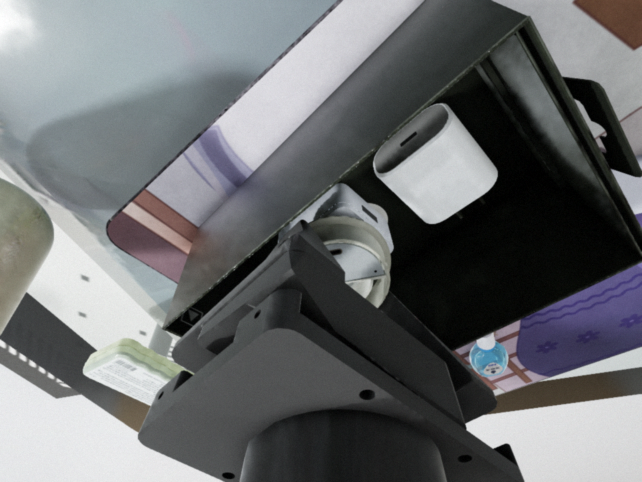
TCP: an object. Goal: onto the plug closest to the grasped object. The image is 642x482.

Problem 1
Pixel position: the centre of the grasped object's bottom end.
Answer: [336, 264]
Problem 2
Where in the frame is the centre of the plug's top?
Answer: [334, 255]
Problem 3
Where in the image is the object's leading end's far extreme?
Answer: [339, 306]
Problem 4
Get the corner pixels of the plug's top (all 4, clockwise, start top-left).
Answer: [271, 260], [343, 202], [398, 249], [327, 296]
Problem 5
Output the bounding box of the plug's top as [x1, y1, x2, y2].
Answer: [271, 202, 398, 296]
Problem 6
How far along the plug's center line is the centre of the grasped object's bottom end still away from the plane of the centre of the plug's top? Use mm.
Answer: 10 mm
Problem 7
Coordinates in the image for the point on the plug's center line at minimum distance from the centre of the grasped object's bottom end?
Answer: [335, 268]
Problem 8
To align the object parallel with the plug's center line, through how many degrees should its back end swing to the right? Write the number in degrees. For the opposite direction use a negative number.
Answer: -1
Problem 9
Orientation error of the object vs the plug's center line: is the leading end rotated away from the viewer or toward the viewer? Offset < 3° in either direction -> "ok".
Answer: Away
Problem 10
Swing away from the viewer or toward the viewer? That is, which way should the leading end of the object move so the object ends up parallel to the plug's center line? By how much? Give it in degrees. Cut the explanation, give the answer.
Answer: Toward, 12°
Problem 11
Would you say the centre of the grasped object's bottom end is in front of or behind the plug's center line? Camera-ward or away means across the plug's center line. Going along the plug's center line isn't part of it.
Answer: In front
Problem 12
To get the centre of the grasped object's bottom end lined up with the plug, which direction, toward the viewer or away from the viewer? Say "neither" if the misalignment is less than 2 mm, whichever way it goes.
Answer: Away
